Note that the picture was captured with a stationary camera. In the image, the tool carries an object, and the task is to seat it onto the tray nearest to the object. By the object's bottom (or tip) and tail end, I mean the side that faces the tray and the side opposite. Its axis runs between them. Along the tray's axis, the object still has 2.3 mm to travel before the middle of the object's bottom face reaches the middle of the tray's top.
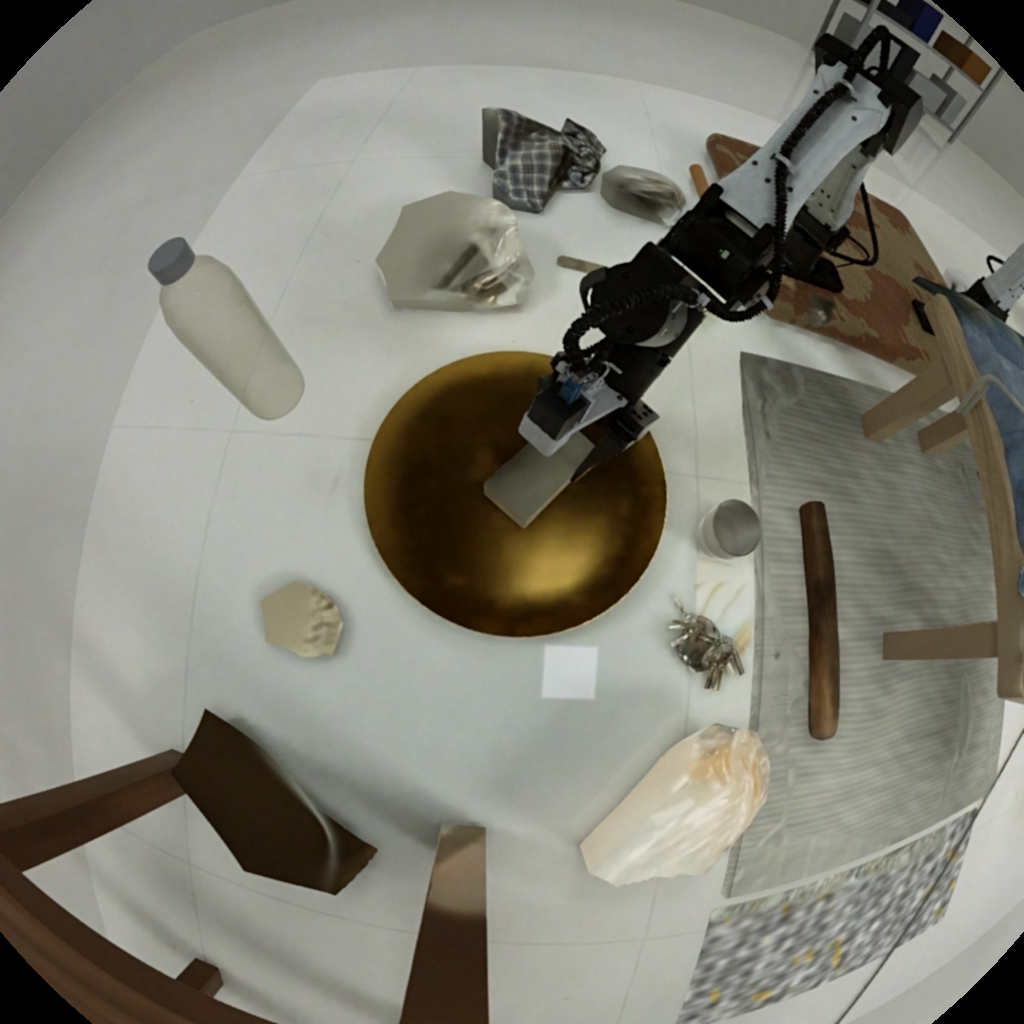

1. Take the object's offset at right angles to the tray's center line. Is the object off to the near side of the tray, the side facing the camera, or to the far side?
far

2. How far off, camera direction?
9.5 mm too far from the camera.
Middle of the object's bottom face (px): (540, 476)
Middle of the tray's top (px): (549, 489)
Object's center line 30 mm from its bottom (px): (543, 465)
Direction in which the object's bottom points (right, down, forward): [-0.04, 0.27, 0.96]
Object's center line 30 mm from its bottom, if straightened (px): (543, 466)
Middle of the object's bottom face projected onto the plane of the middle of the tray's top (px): (540, 477)
